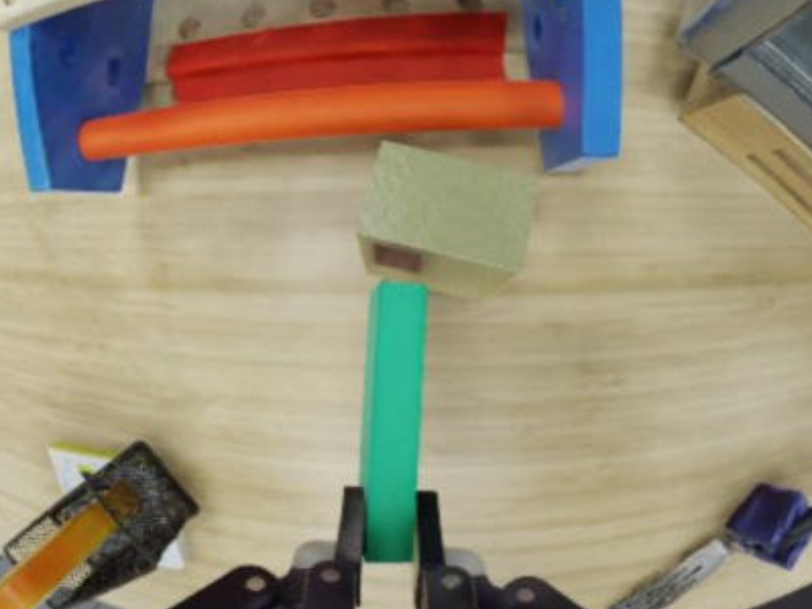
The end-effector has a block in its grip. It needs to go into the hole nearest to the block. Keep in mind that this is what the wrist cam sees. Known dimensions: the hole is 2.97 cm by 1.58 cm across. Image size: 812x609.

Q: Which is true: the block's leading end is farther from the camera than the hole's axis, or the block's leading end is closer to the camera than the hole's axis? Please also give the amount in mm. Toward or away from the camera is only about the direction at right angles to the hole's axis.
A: Unclear from this view: somewhere between 13 mm closer and 1 mm farther. I'd look again from closer, or from another side.
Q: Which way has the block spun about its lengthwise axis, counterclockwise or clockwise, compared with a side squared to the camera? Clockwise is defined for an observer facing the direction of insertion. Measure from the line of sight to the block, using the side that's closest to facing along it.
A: Clockwise
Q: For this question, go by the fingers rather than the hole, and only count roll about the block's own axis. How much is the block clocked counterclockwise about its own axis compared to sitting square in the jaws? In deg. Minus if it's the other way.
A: -8.0
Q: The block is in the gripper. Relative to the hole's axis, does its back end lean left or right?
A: Right
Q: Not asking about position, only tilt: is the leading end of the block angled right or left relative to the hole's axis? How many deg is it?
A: 10.4° left
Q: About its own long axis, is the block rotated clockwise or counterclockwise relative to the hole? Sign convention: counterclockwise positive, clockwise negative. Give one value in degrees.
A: -9.1
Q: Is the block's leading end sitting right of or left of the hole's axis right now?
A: Right
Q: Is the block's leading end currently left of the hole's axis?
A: No
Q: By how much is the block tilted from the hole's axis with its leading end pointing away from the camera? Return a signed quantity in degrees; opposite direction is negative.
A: -0.4
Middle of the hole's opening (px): [396, 259]
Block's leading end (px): [396, 289]
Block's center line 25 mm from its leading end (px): [391, 363]
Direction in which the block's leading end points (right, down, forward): [0.05, -0.96, 0.26]
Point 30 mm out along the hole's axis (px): [375, 345]
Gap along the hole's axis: 10 mm
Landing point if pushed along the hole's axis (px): [403, 260]
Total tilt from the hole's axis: 10.4°
